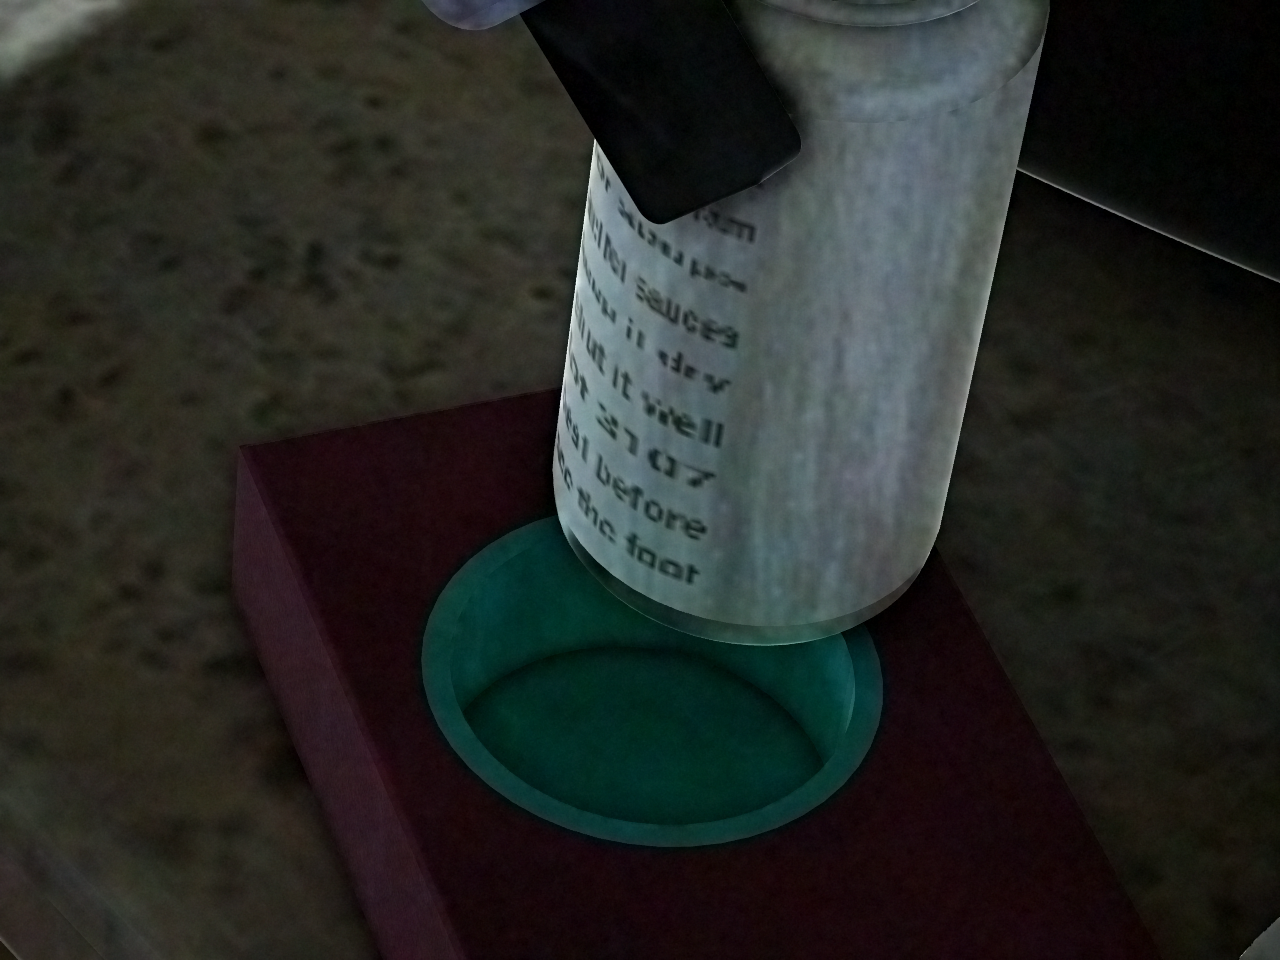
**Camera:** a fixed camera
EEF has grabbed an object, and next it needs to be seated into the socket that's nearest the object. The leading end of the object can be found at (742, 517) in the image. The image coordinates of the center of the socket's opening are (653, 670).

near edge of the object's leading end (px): (722, 650)
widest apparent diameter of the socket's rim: 408 px
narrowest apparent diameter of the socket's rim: 297 px
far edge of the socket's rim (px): (675, 527)
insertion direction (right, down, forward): [-0.10, 0.71, 0.70]
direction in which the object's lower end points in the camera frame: [-0.10, 0.70, 0.71]
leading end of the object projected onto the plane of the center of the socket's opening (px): (740, 529)

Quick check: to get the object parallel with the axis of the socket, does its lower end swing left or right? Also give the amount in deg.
right, 1°

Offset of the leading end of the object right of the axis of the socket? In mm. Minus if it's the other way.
+7.6

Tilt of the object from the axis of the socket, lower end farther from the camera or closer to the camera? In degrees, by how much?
farther, 1°

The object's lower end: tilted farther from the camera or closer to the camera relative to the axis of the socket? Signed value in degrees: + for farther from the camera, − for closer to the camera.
+1

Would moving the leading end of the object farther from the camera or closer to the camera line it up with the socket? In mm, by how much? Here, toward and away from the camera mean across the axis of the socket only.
closer, 24.7 mm

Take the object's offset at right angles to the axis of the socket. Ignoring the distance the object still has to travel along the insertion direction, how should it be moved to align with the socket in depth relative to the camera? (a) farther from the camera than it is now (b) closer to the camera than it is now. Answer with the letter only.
b
